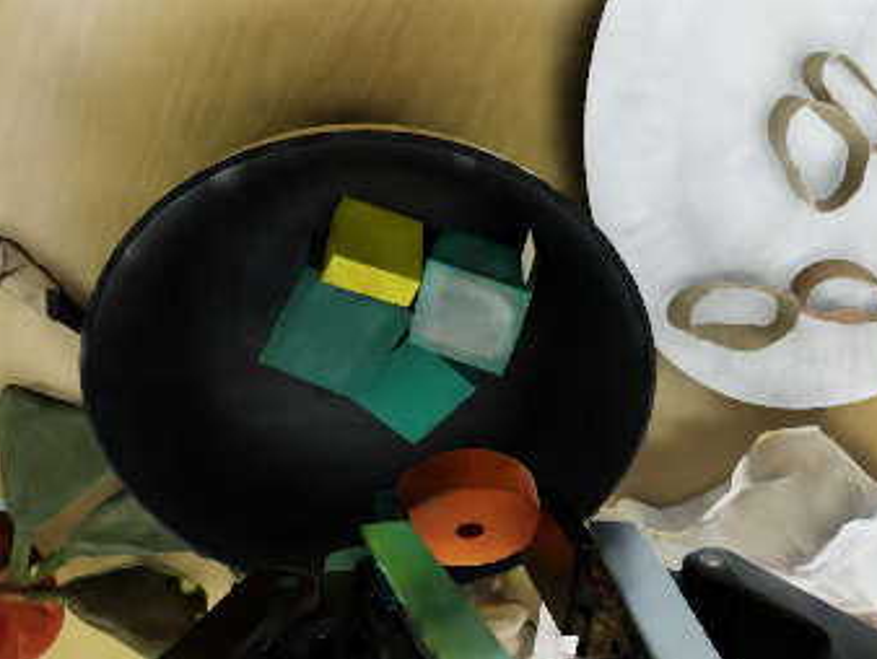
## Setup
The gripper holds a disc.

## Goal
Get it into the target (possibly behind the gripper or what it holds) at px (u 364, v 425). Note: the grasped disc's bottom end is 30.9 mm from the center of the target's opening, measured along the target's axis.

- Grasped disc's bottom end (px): (464, 492)
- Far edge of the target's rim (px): (382, 594)
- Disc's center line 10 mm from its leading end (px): (467, 526)
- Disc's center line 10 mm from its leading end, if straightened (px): (468, 522)
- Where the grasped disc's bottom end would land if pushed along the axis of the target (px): (454, 414)
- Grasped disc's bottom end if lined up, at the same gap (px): (362, 503)
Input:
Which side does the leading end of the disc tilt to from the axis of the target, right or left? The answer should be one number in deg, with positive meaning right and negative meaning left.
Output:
0
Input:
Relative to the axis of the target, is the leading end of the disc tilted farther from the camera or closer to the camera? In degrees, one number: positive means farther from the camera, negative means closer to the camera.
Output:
-9
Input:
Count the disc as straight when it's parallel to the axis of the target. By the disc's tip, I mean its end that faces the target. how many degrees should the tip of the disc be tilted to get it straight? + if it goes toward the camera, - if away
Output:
-9°
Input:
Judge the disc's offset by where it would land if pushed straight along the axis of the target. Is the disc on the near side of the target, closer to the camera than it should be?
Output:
Yes
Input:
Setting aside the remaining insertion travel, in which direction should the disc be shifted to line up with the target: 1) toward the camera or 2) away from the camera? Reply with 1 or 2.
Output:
2
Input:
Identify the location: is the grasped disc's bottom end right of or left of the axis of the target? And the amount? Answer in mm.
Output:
Right, 26.1 mm
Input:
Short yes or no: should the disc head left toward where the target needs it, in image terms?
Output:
Yes
